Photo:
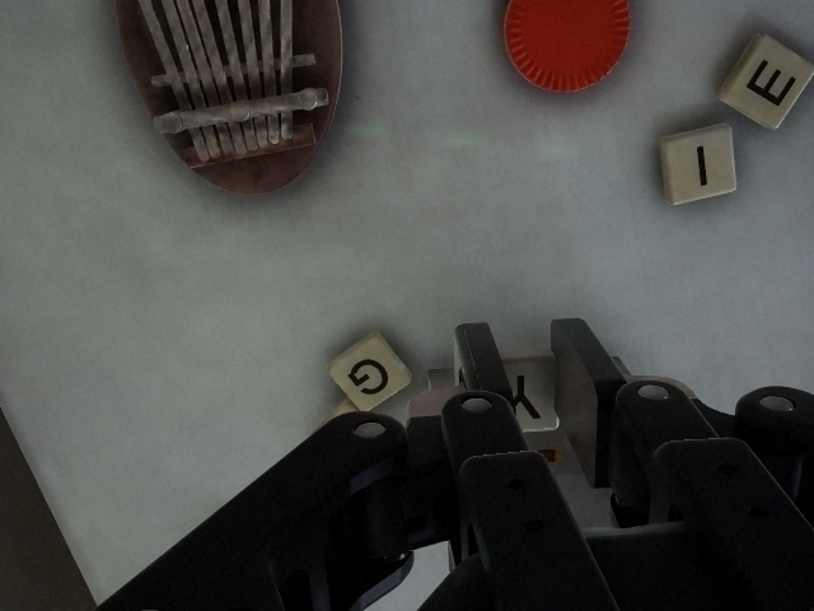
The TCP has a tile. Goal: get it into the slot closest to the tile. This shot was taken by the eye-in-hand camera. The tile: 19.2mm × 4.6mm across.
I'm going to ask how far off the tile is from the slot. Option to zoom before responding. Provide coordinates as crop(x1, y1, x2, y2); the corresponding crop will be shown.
crop(430, 290, 640, 500)
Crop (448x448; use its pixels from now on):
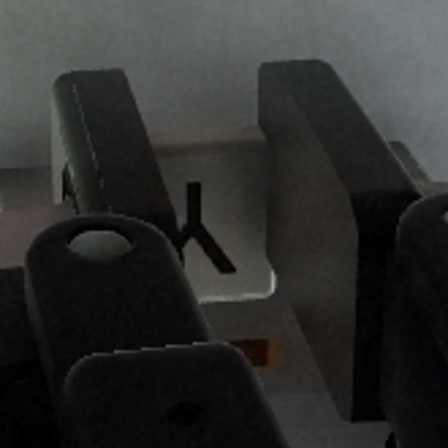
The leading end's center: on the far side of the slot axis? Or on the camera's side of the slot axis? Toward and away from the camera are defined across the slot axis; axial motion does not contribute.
Camera's side
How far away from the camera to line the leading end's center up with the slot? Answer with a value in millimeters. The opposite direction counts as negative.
2.7
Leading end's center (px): [185, 296]
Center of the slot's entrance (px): [183, 357]
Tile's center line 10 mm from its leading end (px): [186, 214]
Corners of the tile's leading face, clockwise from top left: [95, 292], [267, 280], [277, 301], [101, 313]
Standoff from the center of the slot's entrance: 9.2 mm
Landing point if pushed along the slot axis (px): [186, 370]
